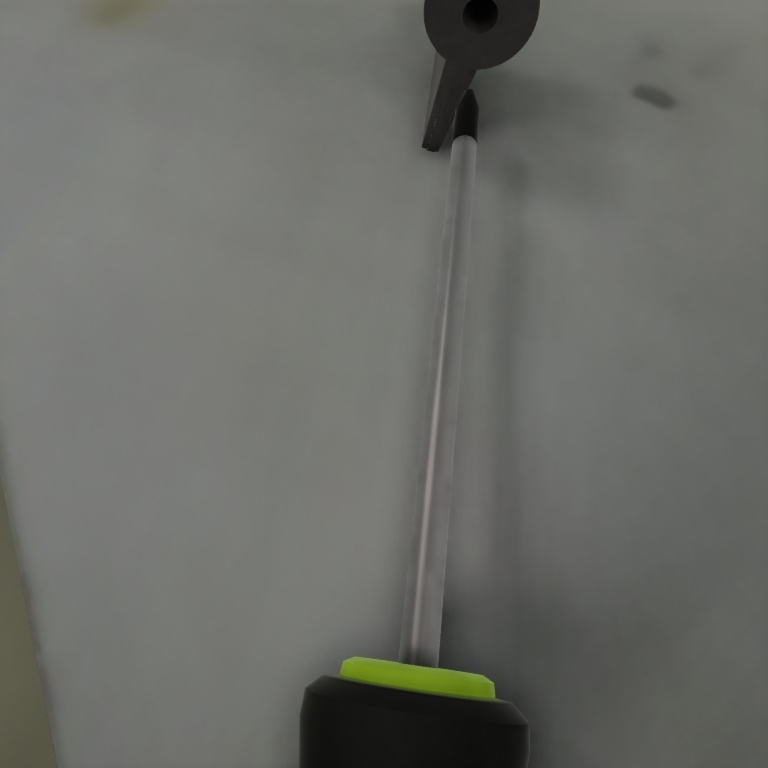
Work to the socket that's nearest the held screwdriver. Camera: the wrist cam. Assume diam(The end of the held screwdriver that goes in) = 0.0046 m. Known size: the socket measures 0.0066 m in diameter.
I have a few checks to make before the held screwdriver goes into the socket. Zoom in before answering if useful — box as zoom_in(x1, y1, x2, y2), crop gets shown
zoom_in(360, 0, 610, 250)
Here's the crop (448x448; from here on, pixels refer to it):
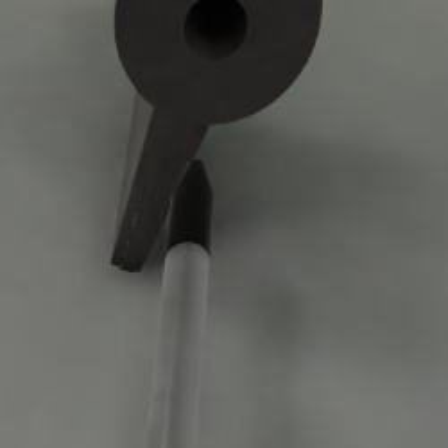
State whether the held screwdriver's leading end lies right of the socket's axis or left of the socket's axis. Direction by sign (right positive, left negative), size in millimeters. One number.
-1
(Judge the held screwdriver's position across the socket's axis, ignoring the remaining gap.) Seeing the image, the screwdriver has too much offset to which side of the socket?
The left
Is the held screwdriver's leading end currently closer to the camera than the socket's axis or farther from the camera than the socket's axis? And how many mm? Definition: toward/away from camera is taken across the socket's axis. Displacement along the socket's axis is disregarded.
7 mm farther
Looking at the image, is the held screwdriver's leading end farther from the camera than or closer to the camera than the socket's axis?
farther
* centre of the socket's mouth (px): (215, 27)
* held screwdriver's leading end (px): (195, 164)
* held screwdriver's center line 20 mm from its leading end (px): (183, 296)
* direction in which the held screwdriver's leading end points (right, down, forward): [0.13, -0.89, 0.44]
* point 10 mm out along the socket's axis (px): (210, 86)
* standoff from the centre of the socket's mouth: 12 mm
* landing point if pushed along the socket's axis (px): (202, 94)
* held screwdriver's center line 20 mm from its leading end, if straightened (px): (182, 298)
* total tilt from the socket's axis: 1 deg
